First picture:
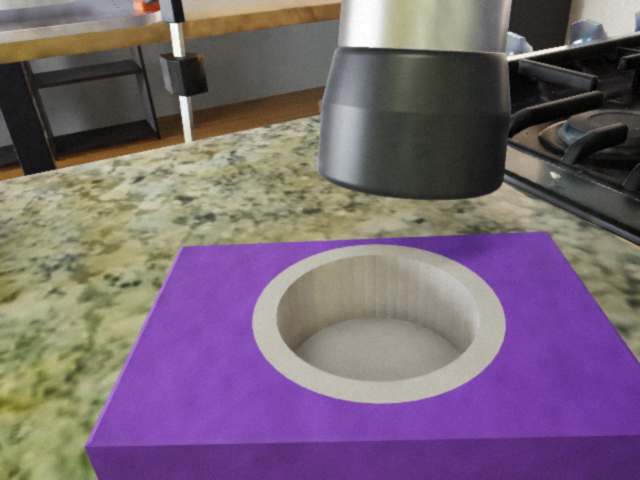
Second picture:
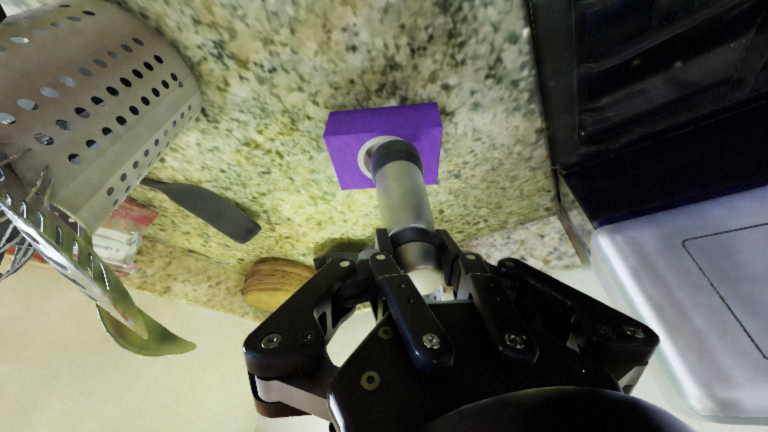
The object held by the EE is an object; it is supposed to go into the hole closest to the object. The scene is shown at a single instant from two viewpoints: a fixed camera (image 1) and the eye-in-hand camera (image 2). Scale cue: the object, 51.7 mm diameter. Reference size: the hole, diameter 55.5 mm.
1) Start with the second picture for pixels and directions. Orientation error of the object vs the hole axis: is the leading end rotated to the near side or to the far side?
Far side

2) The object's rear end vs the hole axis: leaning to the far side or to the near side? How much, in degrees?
11 deg to the near side

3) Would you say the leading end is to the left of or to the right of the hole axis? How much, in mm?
9 mm right

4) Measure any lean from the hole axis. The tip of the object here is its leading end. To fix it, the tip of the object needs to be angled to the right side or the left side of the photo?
It needs to be angled to the right side.

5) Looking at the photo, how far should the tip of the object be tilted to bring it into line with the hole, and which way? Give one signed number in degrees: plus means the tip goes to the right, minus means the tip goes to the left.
5°

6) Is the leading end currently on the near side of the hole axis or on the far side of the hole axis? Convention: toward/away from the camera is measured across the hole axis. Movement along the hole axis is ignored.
Near side

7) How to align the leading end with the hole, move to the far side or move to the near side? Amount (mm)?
22 mm to the far side

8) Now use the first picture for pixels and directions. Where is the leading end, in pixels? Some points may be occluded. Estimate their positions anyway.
x=407, y=177

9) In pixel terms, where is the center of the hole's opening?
x=375, y=308

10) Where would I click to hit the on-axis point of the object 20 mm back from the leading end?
x=414, y=105

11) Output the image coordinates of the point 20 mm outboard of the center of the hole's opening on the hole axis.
x=375, y=246

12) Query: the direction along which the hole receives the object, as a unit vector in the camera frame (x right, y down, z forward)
[0.06, 0.86, 0.50]

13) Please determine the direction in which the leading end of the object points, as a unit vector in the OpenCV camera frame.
[-0.04, 0.94, 0.34]

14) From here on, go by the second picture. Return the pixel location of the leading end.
x=395, y=162

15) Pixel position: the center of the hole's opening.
x=387, y=161

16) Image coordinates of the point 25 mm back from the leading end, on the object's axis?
x=398, y=176

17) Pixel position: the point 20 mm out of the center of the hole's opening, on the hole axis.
x=387, y=173

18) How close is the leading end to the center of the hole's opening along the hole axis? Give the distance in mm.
30 mm

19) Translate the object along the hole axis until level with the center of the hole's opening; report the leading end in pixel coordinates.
x=395, y=145

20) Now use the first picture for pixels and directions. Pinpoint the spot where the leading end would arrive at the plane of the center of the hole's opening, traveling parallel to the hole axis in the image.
x=405, y=264

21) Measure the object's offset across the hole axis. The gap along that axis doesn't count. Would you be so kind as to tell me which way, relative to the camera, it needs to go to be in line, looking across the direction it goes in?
Toward the camera

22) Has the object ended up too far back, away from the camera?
Yes
